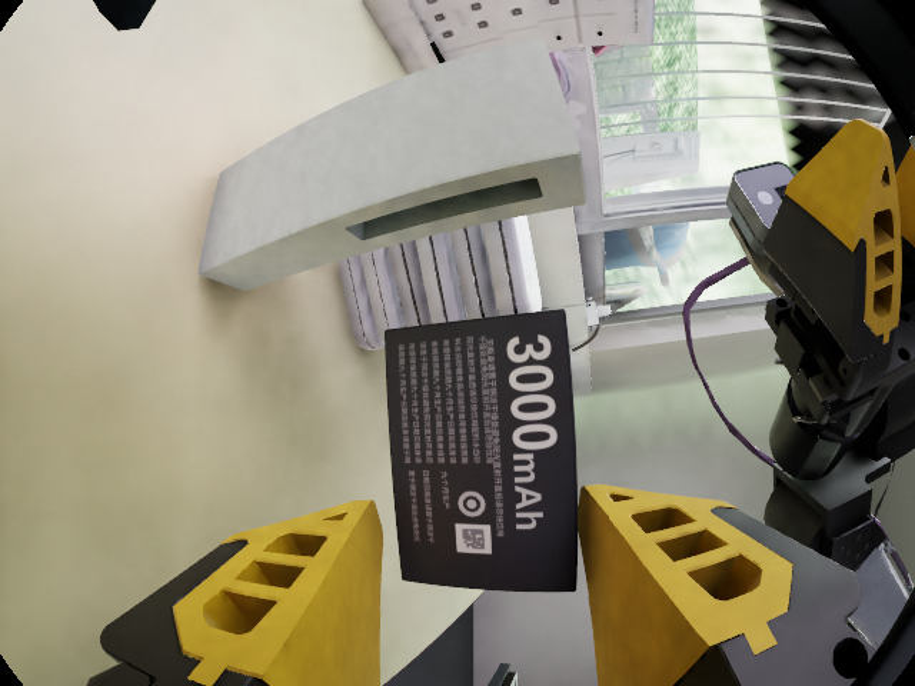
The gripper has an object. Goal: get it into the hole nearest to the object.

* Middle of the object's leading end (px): [471, 320]
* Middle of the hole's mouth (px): [438, 210]
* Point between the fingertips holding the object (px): [479, 508]
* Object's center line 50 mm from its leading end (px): [483, 514]
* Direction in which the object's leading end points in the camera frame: [-0.06, -0.99, 0.14]
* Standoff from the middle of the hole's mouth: 0.0246 m
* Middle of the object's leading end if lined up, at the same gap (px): [443, 306]
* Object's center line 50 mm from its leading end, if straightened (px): [484, 518]
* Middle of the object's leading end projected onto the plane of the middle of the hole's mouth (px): [465, 234]
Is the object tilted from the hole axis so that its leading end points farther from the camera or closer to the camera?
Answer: Closer
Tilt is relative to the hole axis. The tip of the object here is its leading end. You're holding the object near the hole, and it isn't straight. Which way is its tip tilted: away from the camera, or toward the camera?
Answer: toward
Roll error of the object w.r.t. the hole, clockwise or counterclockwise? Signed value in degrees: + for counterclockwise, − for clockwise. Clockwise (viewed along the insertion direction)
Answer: -3
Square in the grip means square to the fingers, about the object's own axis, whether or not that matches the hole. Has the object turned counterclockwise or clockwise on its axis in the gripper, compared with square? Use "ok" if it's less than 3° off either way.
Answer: Counterclockwise
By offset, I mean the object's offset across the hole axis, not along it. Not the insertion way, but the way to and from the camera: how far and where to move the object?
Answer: 13.7 mm closer to the camera
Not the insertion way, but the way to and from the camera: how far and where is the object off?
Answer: 13.7 mm too far from the camera
